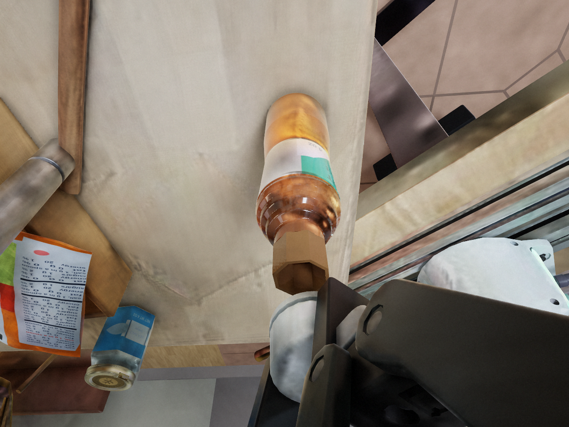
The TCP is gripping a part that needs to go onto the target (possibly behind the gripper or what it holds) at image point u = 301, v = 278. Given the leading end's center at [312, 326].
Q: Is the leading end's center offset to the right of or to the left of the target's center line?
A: Right
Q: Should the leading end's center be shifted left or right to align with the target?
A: Left
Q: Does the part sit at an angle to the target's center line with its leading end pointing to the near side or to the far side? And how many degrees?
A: Far side, 20.0°
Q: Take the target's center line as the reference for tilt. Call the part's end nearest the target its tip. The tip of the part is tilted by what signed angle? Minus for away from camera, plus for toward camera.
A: -20.0°
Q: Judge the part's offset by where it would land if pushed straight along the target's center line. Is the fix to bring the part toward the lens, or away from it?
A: Away from the lens, 3.7 mm.
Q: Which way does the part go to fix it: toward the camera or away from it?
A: Away from the camera, 3.7 mm.
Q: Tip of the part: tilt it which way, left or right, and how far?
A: 1.6° to the right
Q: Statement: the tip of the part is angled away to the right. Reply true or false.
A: false
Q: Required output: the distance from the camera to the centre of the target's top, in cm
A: 13.9 cm
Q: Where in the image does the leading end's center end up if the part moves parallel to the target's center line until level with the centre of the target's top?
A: [308, 272]
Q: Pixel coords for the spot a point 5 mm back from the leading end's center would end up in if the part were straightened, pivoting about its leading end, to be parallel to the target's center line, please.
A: [313, 340]
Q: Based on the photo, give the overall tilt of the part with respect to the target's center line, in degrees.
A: 20.1°
